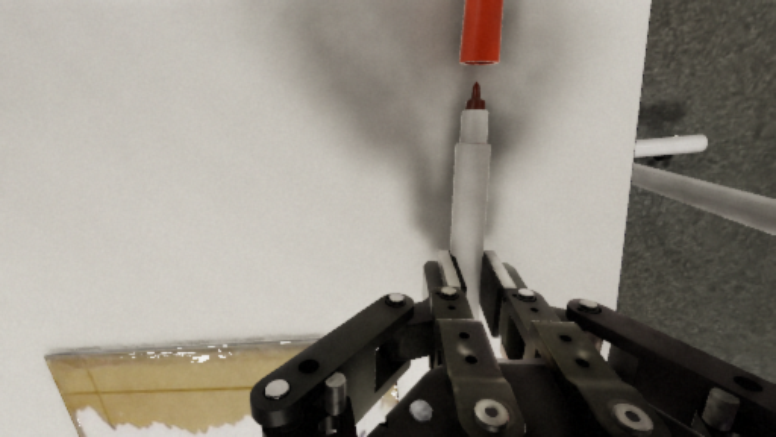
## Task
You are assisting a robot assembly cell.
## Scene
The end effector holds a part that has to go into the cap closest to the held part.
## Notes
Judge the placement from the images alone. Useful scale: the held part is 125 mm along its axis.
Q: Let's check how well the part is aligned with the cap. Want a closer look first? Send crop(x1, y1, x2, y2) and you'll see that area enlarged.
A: crop(400, 10, 560, 170)
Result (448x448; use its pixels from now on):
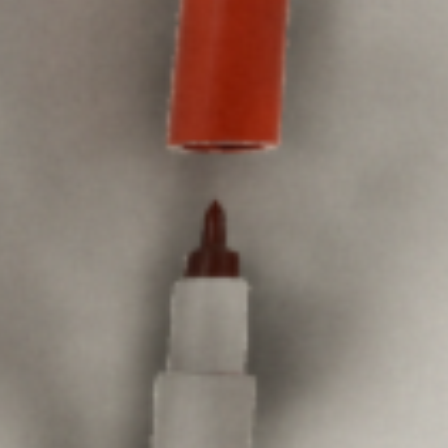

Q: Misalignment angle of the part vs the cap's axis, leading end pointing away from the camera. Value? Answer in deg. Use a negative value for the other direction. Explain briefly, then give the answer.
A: If it were straight, the part would be seen about 87° from end-on
It's seen about 79° from end-on
Its back end leans 87 - 79 = 8° toward the camera, so its leading end points away from the camera
Final answer: 8

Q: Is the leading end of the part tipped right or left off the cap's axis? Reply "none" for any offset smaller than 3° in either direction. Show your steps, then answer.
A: Leading end at (215,198)
30 mm back along its center line: (203,401)
If it were straight, that would be at (199,399)
The difference has a component of 4.6 px right
At about 6.5 px/mm, that's 4.6 / 6.5 = 0.7 mm
Its back end leans asin(0.7 / 30) = 1° that way, so its leading end points left
Final answer: none

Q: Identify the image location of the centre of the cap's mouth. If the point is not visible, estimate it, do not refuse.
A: (221,148)

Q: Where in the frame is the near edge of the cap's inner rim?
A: (222,143)

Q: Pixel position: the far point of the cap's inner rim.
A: (221,152)

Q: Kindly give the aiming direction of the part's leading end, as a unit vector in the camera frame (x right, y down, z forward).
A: [0.02, -0.99, -0.17]

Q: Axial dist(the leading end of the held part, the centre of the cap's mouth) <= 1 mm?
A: No

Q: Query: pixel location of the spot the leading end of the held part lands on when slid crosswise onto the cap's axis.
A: (217,198)

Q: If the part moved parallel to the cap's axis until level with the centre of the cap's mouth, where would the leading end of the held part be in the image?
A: (219,148)
